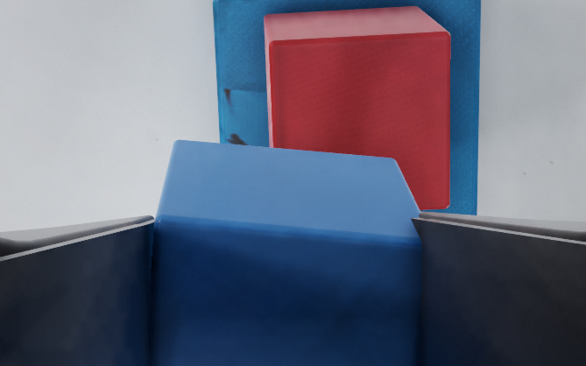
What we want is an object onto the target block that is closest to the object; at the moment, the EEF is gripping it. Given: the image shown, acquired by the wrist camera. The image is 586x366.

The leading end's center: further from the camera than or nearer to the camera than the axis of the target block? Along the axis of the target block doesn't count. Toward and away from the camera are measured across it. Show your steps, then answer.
Leading end at [273, 249], target block at [361, 127]
Gap along the axis ≈ 30.2 mm
Pushed straight on, it lands at [268, 177]
Its miss has a component of 28.4 px further from the camera
Scale that way ≈ 5.85 px/mm
Offset = 28.4 / 5.85 = 4.9 mm
Final answer: further
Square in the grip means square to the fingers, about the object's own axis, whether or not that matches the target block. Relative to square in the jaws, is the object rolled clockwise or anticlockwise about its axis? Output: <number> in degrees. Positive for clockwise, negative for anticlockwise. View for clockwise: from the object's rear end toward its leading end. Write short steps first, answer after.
Across its leading end, its midline runs from [165, 239] to [382, 259]
Square in the fingers, that would run from [165, 250] to [383, 247]
So it's rolled about 6° clockwise
Final answer: 6
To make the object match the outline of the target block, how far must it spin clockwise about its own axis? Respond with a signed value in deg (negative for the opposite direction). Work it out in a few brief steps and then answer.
Across its leading end, its midline runs from [165, 239] to [382, 259]
Matched to the target block, that would run from [165, 252] to [383, 245]
So it's rolled about 8° clockwise
Final answer: -8
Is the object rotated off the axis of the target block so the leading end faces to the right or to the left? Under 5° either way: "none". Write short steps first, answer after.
Leading end at [273, 249]
20 mm back along its center line: [277, 317]
If it were straight, that would be at [278, 316]
The difference has a component of 1.3 px to the left
At about 8.64 px/mm, that's 1.3 / 8.64 = 0.2 mm
Its rear end leans asin(0.2 / 20) = 1° that way, so its leading end points to the right
Final answer: none
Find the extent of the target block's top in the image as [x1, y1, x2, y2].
[268, 31, 452, 217]
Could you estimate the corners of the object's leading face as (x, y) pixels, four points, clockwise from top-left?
[172, 137], [396, 156], [369, 355], [158, 335]
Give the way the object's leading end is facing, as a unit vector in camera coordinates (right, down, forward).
[0.07, -0.27, 0.96]
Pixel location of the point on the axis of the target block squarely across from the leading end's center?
[387, 189]
